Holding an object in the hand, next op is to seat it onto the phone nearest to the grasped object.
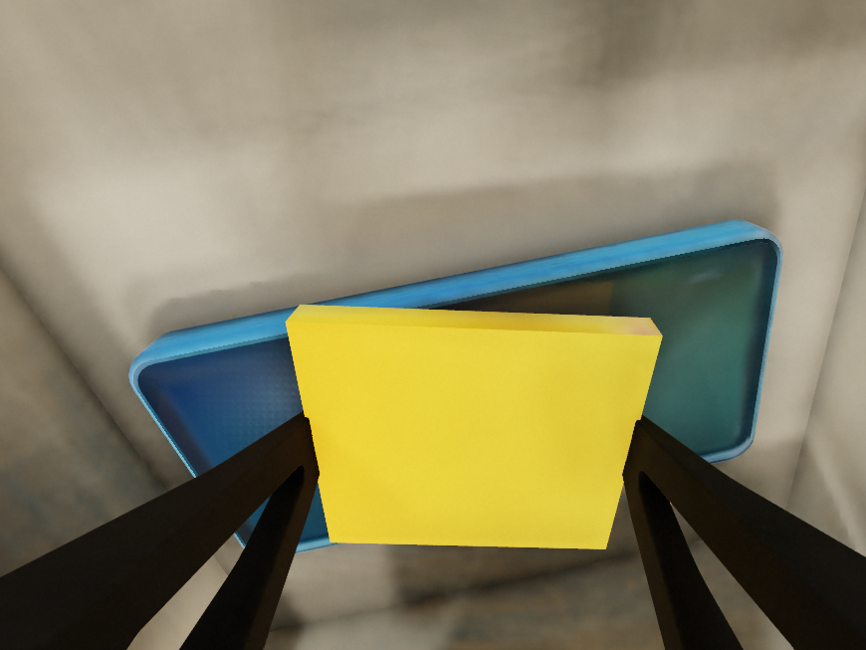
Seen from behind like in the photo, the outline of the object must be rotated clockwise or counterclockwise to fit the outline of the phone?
counterclockwise

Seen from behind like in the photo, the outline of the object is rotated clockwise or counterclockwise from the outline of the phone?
clockwise

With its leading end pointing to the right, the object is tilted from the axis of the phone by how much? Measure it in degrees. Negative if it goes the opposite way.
7

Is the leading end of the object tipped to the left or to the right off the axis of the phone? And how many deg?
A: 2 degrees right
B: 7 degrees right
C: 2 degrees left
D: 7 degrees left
B

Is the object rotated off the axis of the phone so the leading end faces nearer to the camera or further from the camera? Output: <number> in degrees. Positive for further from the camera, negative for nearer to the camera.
0

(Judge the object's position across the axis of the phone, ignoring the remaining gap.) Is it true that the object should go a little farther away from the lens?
Yes

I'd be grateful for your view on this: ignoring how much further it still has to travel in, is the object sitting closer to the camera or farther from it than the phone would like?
closer
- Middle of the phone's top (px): [487, 418]
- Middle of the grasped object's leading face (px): [472, 431]
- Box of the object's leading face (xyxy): [299, 304, 650, 525]
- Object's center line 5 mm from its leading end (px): [471, 446]
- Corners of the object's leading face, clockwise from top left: [299, 304], [650, 316], [599, 525], [338, 517]
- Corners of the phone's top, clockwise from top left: [108, 362], [793, 225], [754, 458], [251, 567]
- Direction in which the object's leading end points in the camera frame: [0.01, -0.42, 0.91]
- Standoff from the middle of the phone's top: 6 mm
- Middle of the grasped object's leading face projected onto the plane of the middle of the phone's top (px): [470, 416]
